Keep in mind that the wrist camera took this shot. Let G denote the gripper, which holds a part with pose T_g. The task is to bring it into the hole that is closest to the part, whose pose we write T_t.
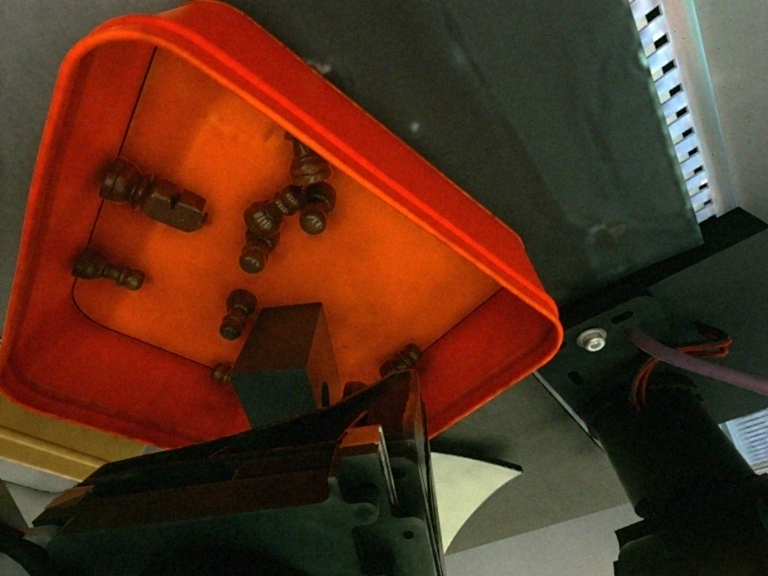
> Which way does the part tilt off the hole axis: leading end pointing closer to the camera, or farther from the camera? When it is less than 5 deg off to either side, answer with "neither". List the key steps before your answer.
If it were straight, the part would be seen about 81° from end-on
It's seen about 66° from end-on
Its rear end leans 81 - 66 = 15° closer to the camera, so its leading end points farther from the camera
Answer: Farther
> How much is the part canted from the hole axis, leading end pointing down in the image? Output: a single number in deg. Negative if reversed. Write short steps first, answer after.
Leading end at (349, 397)
10 mm back along its center line: (367, 397)
If it were straight, that would be at (368, 395)
The difference has a component of 1.0 px down in the image
At about 2.06 px/mm, that's 1.0 / 2.06 = 0.5 mm
Its rear end leans asin(0.5 / 10) = 3° that way, so its leading end points up in the image
Answer: -3
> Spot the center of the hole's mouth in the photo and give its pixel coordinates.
(325, 399)
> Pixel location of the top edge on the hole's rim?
(324, 380)
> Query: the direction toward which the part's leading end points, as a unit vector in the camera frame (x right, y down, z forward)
[-0.95, 0.12, 0.29]
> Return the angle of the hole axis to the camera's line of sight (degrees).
77
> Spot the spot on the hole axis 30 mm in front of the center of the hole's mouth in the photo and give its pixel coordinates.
(383, 393)
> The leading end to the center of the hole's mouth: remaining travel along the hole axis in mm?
12.1 mm
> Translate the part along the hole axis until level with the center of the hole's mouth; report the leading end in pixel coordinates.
(325, 400)
